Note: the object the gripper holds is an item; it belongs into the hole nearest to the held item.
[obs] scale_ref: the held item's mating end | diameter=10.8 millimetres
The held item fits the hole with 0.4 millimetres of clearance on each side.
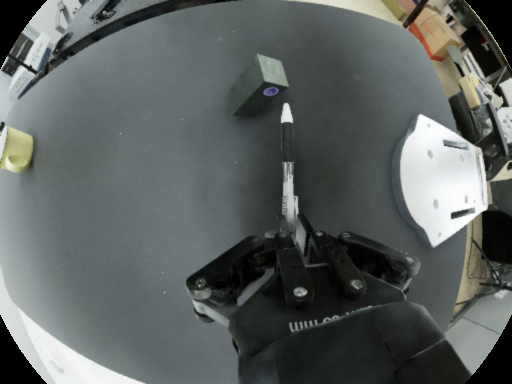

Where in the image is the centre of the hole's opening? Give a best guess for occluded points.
(271, 91)

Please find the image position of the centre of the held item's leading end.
(286, 103)

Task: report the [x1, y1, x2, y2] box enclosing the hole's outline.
[265, 88, 277, 94]

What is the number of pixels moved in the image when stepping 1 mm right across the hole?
1.1

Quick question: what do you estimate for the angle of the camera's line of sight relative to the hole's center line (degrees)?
58.2

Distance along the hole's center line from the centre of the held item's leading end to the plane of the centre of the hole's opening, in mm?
18 mm

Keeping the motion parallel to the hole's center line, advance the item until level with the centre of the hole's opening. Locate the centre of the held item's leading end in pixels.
(281, 88)

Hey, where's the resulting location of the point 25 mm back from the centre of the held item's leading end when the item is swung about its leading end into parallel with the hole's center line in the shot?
(292, 128)

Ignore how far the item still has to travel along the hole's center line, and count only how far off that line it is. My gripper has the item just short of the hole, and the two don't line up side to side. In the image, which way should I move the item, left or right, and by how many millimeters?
Left, 11 mm

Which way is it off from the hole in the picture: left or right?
Right

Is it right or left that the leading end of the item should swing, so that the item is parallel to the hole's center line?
left

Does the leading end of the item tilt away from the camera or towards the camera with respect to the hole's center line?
towards

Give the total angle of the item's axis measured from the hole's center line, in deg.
12.7
